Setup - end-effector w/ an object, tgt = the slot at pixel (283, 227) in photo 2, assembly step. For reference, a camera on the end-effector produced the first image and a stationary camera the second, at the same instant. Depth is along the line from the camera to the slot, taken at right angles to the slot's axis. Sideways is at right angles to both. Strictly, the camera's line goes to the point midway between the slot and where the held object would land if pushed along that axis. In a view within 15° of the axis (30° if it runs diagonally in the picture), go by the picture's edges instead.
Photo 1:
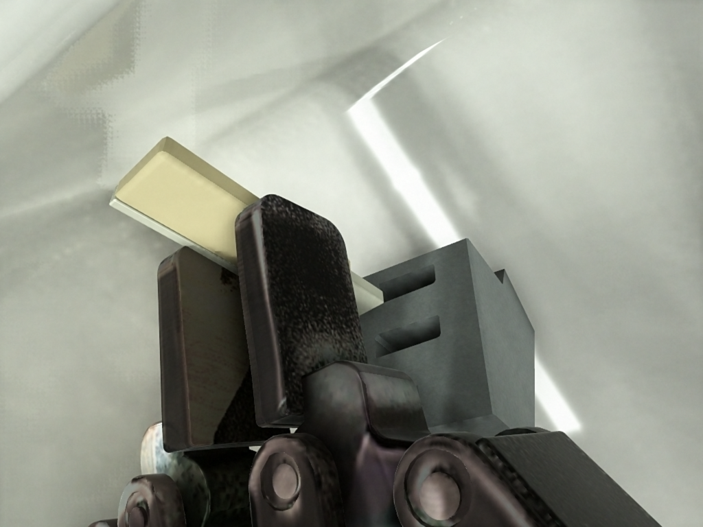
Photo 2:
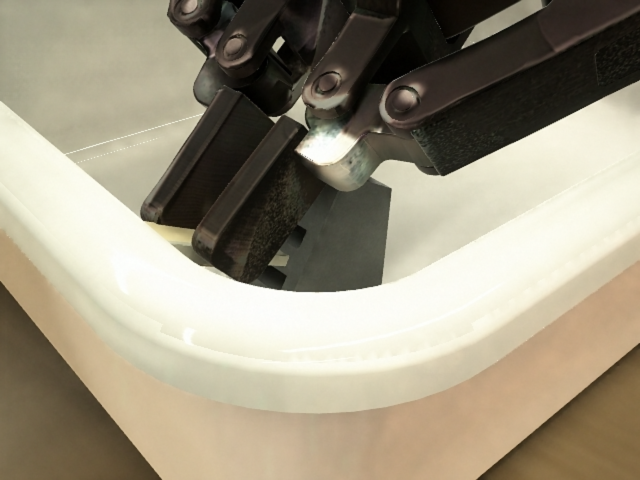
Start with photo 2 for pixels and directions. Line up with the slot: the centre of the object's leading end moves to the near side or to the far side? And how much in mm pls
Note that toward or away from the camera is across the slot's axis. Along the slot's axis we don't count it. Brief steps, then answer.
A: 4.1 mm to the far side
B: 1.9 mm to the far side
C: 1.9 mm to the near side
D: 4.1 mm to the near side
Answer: Photo 2: leading end at (271, 252), slot at (283, 227)
Photo 1: leading end at (363, 308), slot at (406, 336)
Let g be the gap along the axis, d the offset away from photo 2's camera, and s the offset downward in photo 2
s ≈ 7.2 mm
In photo 2 it looks 2.1 mm out along the axis: 0.68 g + 0.73 d - 0.02 s = 2.1
In photo 1 it looks 1.6 mm across the axis (down is positive): -0.95 d - 0.32 s = 1.6
Solving: g = 7.7 mm, d = -4.1 mm
So: A
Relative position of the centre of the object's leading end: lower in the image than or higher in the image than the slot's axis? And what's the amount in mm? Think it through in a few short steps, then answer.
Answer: Leading end at (271, 252), slot at (283, 227)
Gap along the axis ≈ 7.8 mm
Pushed straight in, it lands at (290, 254)
Its miss has a component of 25.8 px toward the bottom of the picture
Scale that way ≈ 3.57 px/mm
Offset = 25.8 / 3.57 = 7.2 mm
So: Lower, 7.2 mm
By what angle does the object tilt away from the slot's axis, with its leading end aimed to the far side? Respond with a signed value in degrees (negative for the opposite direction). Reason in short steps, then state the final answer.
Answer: Leading end at (271, 252)
30 mm back along its center line: (197, 245)
If it were straight, that would be at (185, 240)
The difference has a component of 12.0 px to the near side
At about 2.78 px/mm, that's 12.0 / 2.78 = 4.3 mm
Its tail end leans asin(4.3 / 30) = 8° that way, so its leading end points to the far side
So: 8
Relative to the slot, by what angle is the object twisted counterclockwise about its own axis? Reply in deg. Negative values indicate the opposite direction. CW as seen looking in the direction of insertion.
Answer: 3
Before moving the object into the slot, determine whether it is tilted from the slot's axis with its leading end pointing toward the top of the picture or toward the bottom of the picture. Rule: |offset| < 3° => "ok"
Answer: ok
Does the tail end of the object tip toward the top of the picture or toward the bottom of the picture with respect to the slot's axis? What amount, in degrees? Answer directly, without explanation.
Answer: Down, 1°
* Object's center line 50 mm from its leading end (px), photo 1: (167, 188)
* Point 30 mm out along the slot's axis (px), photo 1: (326, 265)
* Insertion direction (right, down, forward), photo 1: [0.56, 0.53, 0.64]
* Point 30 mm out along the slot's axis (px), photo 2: (203, 213)
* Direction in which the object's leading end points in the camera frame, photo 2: [0.52, 0.07, 0.85]
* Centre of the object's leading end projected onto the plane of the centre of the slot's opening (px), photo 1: (381, 324)
